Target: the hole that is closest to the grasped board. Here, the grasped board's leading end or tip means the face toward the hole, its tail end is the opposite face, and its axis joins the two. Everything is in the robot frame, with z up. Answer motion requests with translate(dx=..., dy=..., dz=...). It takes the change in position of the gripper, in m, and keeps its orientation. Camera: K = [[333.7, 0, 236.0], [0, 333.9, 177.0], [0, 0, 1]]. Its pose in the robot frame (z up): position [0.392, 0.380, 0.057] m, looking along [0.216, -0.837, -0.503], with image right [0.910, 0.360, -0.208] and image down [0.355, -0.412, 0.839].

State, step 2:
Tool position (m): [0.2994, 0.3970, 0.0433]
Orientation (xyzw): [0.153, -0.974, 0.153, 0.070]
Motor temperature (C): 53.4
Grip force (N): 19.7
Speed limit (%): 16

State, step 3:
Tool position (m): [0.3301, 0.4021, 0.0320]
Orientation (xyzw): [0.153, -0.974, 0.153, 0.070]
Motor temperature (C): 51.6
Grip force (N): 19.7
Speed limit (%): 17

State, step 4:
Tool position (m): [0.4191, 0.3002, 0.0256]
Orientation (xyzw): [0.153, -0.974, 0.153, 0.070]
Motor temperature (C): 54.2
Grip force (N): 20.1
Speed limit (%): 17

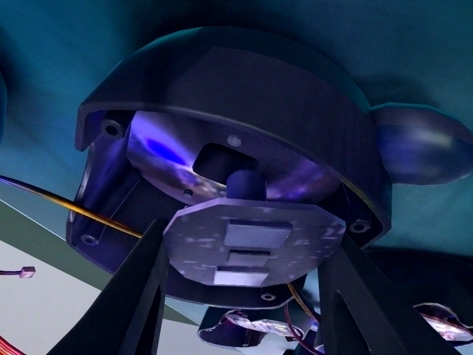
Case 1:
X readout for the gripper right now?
0.4191 m

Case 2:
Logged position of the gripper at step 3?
[0.3301, 0.4021, 0.0320]
